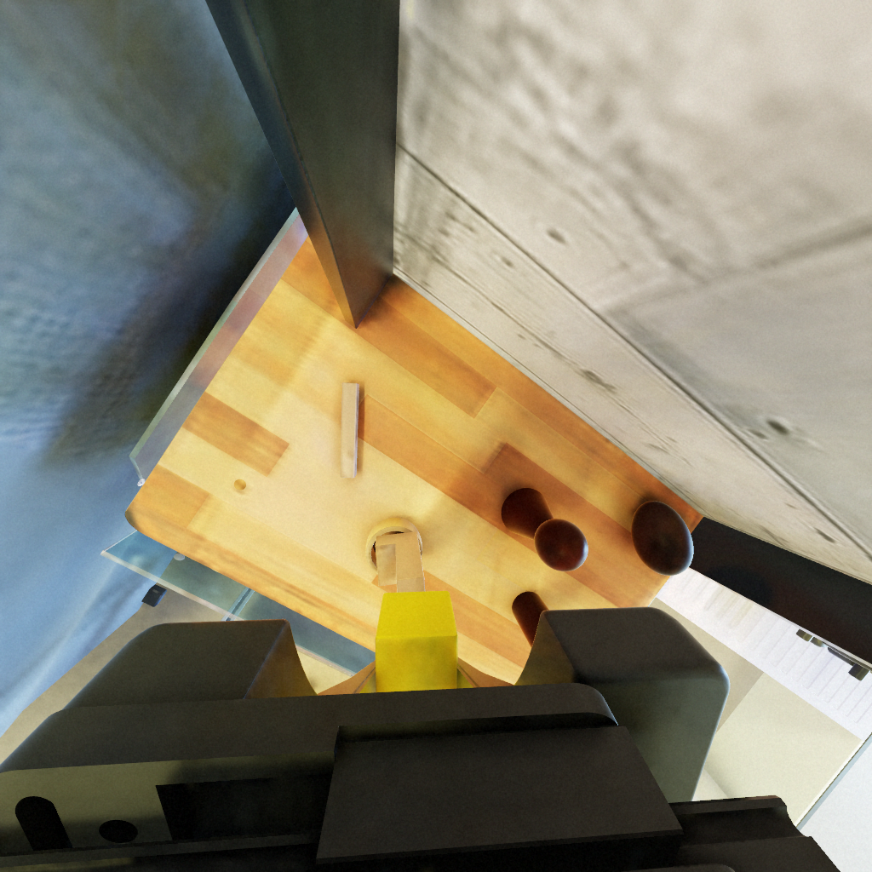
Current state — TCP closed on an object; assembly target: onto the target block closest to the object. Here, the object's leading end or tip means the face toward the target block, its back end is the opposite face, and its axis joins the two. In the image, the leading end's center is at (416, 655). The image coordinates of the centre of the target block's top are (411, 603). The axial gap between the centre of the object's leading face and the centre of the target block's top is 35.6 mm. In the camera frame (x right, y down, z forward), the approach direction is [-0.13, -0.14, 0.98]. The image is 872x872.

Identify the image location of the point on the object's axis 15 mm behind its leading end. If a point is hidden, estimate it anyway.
(416, 684)
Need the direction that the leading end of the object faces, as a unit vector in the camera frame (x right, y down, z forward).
[-0.06, -0.08, 0.99]
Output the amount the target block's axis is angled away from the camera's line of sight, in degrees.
36°
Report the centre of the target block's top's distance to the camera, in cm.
19.9 cm
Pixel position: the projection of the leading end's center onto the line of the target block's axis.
(416, 655)
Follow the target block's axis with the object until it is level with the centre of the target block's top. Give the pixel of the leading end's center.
(411, 602)
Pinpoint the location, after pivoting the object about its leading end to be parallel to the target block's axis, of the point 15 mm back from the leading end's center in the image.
(419, 686)
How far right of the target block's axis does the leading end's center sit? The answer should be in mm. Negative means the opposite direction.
0
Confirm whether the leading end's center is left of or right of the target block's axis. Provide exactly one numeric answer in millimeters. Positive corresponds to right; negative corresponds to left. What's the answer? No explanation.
0
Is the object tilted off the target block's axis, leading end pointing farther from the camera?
Yes
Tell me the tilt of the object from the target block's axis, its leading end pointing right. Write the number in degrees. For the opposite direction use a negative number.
4
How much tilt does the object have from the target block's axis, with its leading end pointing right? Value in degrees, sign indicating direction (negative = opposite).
4
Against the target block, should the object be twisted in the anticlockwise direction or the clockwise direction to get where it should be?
anticlockwise
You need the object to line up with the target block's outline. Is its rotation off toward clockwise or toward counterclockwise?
It's off toward clockwise.
